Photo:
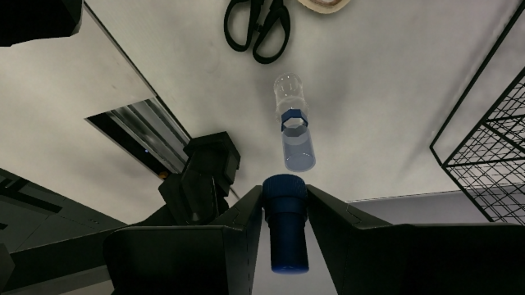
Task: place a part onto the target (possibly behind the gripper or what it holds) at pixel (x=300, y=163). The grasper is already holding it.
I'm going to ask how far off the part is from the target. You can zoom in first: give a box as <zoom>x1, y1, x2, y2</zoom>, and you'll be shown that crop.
<zoom>160, 95, 360, 295</zoom>
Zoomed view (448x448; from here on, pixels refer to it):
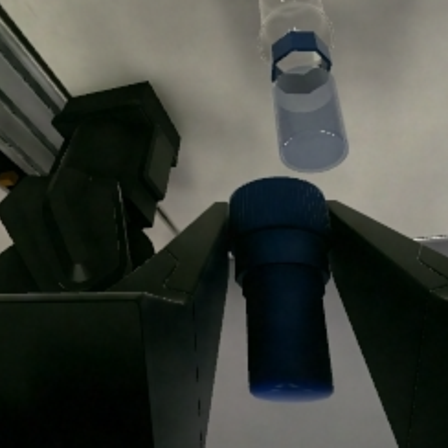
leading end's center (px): [276, 203]
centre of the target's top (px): [313, 153]
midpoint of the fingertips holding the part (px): [267, 218]
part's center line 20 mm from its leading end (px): [281, 273]
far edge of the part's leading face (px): [280, 226]
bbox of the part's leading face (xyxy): [228, 175, 325, 226]
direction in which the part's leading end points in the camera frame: [0.02, -0.72, 0.70]
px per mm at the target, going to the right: 3.5
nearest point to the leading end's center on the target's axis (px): [319, 186]
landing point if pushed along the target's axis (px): [274, 171]
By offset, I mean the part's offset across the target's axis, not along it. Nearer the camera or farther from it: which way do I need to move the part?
Nearer the camera.
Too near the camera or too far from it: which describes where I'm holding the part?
Too far from it.
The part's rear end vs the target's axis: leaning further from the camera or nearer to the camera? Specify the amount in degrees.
1° further
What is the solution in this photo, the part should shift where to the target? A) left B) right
B
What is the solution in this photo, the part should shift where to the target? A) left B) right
B
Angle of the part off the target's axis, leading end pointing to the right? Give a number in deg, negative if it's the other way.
-1
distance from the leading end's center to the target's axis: 14.1 mm
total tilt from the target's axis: 1°
